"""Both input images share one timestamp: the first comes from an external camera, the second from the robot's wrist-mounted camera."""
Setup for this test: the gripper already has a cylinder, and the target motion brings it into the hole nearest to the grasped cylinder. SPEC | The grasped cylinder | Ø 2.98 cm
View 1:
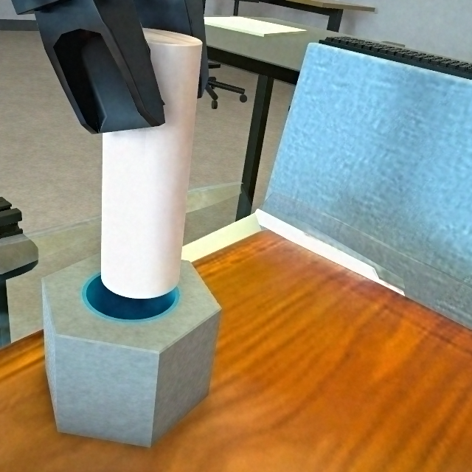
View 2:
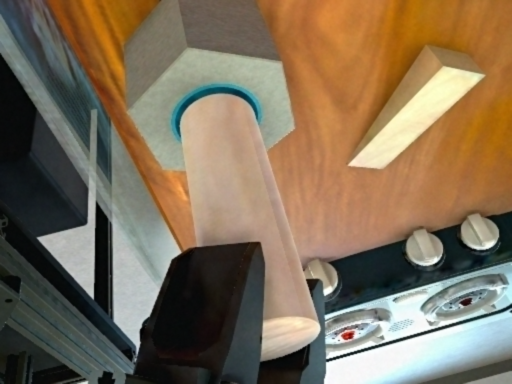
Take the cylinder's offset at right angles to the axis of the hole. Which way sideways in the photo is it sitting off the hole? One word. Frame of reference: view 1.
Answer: right
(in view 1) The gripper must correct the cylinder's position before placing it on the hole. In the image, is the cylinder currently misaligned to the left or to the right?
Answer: To the right
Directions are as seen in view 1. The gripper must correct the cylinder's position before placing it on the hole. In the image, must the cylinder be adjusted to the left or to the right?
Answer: To the left
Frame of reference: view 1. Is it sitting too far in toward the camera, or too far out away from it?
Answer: Too far out away from it
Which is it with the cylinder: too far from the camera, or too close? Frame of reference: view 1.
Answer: Too far from the camera, 2.5 mm.
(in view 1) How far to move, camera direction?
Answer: 2.5 mm toward the camera.
